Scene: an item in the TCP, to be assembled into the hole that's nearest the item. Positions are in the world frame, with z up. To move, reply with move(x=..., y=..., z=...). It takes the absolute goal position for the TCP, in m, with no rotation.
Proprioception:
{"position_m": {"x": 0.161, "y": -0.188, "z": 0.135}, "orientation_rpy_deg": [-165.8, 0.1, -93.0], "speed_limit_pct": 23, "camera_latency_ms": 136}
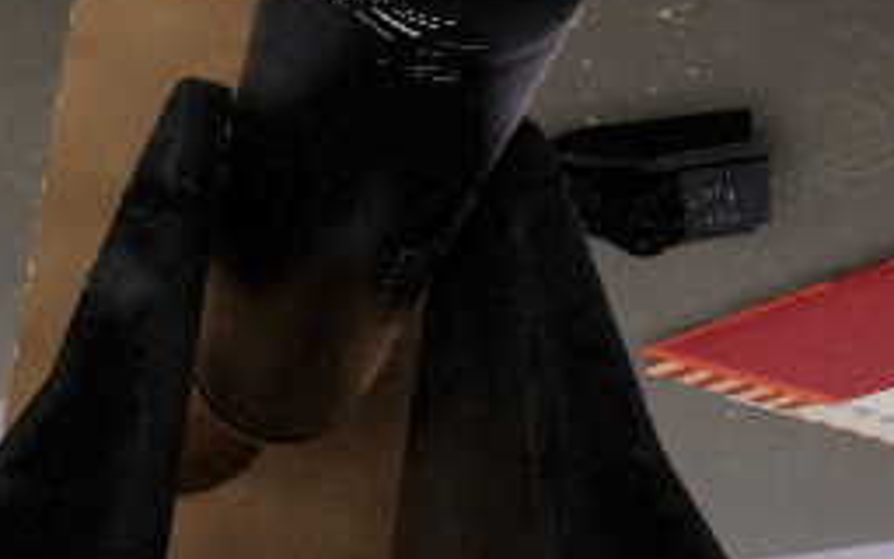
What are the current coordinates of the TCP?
{"x": 0.161, "y": -0.188, "z": 0.135}
